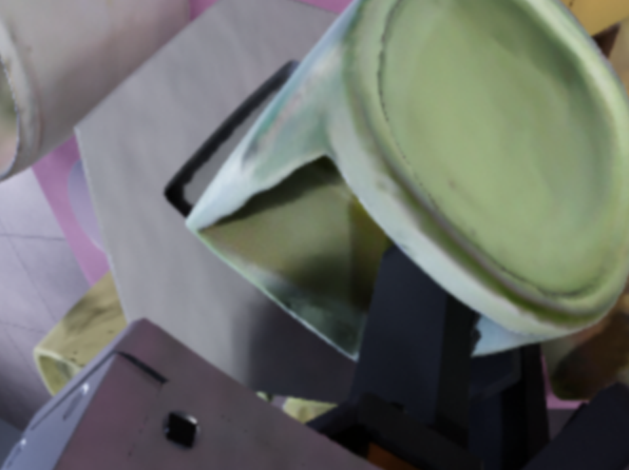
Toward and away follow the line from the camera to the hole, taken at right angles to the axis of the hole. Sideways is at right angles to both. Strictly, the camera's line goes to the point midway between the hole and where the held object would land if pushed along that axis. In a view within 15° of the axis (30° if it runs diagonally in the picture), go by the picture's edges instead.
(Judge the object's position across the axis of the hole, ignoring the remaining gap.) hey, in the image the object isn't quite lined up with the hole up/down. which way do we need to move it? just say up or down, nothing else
up
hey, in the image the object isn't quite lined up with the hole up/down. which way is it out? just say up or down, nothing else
down
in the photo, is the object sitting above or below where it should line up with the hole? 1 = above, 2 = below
2
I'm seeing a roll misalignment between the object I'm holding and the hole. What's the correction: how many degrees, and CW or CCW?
5° CW
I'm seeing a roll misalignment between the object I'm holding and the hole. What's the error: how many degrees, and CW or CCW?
5° CCW
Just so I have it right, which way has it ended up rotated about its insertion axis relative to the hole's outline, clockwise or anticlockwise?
Anticlockwise
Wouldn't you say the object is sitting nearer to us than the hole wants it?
Yes
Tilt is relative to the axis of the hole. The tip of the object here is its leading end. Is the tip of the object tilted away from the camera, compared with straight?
No
